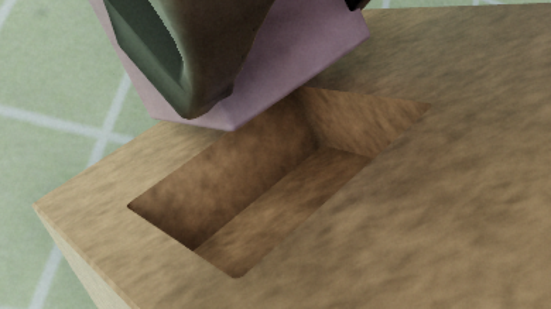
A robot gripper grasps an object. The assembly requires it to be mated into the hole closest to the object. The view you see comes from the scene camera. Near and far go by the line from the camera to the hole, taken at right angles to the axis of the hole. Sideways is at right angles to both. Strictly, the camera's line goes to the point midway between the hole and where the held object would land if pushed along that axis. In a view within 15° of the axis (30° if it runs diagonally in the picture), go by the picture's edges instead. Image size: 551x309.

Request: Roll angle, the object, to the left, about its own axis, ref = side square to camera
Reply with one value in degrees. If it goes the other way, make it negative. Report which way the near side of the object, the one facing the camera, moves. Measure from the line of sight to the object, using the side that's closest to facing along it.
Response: -26
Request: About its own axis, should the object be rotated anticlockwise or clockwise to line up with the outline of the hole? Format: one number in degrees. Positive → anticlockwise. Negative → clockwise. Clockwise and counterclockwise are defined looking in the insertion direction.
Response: -1
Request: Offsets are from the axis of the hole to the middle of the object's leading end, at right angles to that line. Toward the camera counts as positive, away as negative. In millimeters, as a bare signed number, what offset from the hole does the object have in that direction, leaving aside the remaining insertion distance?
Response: -24
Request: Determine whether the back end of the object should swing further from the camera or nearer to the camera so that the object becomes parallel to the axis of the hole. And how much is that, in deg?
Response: nearer, 3°
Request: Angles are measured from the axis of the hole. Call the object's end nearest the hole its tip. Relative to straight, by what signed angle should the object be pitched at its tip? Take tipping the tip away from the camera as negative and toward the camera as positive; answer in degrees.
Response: -3°
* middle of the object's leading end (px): (260, 79)
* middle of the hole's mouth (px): (274, 156)
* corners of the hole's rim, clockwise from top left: (124, 205), (295, 85), (435, 103), (237, 281)
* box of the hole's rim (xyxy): [124, 85, 435, 281]
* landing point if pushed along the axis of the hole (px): (270, 100)
